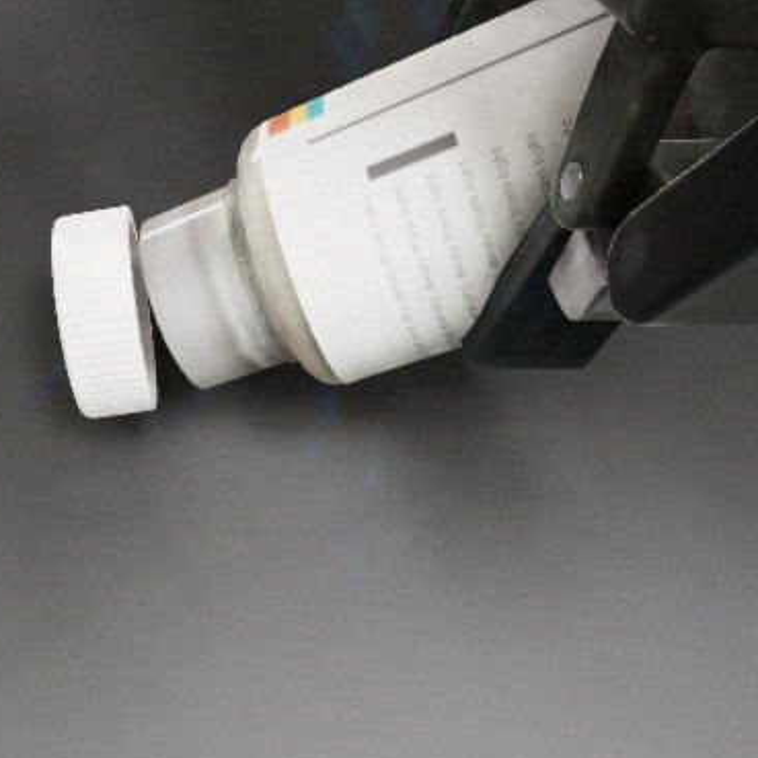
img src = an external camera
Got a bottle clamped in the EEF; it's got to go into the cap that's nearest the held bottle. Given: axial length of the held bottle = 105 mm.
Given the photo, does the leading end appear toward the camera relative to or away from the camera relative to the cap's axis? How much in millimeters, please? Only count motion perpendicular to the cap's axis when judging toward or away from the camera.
Unclear from this view: probably between 14.0 mm toward and 11.0 mm away. I'd look again from closer, or from another side.
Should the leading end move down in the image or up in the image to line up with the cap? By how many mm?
up, 0.2 mm
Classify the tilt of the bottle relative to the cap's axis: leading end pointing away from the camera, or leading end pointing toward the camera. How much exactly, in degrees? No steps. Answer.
away, 15 degrees
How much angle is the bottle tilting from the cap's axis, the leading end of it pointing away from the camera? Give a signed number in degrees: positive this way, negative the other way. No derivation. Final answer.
15
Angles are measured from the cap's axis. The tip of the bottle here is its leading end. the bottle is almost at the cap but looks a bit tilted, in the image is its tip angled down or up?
its tip is angled down.
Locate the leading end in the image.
(179, 304)
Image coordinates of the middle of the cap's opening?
(142, 309)
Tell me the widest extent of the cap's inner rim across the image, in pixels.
178 px
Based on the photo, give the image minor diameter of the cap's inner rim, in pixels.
12 px
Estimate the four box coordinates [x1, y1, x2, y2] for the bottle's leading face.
[139, 220, 214, 388]
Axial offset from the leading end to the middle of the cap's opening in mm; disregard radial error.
7.3 mm
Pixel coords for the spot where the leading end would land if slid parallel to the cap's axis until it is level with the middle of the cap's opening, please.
(143, 310)
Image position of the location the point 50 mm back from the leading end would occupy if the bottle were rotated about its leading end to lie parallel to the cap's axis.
(437, 266)
